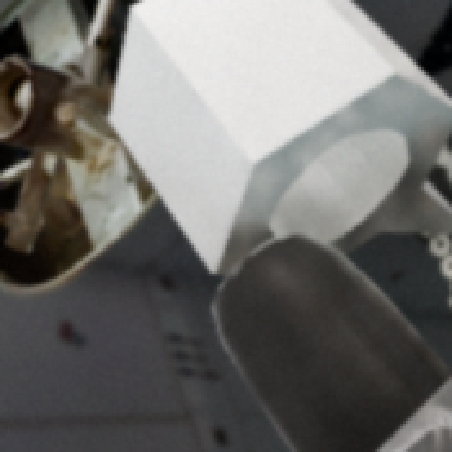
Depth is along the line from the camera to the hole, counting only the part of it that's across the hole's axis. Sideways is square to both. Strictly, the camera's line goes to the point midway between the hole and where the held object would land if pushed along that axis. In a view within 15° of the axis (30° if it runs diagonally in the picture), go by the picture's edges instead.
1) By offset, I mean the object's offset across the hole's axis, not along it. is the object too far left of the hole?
yes
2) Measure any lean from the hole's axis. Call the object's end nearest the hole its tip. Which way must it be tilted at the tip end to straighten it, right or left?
right
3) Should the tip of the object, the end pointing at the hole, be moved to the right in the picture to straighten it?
Yes
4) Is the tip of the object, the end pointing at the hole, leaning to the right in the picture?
No
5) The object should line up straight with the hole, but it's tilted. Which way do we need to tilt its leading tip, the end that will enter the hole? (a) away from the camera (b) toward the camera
a
